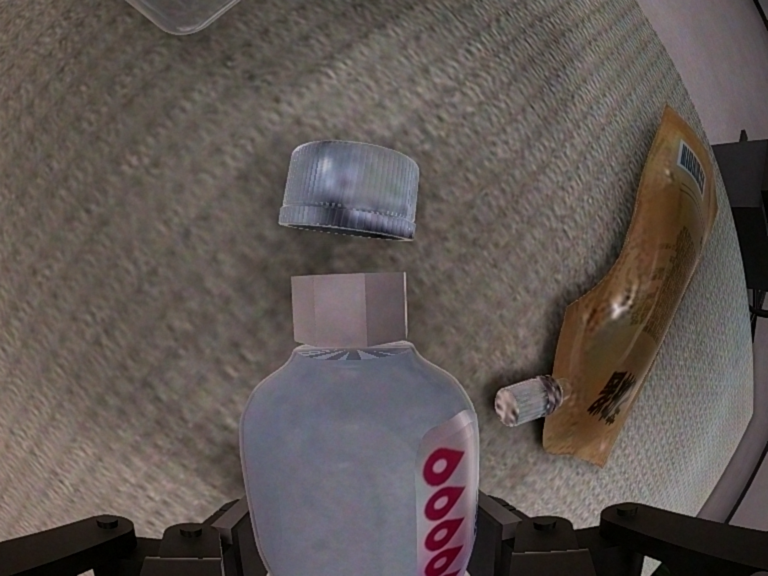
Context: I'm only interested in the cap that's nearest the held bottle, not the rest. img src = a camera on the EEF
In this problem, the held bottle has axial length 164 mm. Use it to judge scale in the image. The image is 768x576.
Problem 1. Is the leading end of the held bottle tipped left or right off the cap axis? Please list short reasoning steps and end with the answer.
Leading end at (350, 273)
50 mm back along its center line: (360, 480)
If it were straight, that would be at (328, 471)
The difference has a component of 31.5 px right
At about 4.03 px/mm, that's 31.5 / 4.03 = 7.8 mm
Its back end leans asin(7.8 / 50) = 9° that way, so its leading end points left
Answer: left

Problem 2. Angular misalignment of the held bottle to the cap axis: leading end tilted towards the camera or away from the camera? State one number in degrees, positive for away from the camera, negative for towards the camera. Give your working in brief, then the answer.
If it were straight, the held bottle would be seen about 94° from end-on
It's seen about 90° from end-on
Its back end leans 94 - 90 = 4° towards the camera, so its leading end points away from the camera
Answer: 4
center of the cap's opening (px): (346, 231)
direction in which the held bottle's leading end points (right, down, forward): [-0.03, -1.00, -0.04]
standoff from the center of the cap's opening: 9.1 mm
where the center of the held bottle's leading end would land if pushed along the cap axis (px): (355, 232)
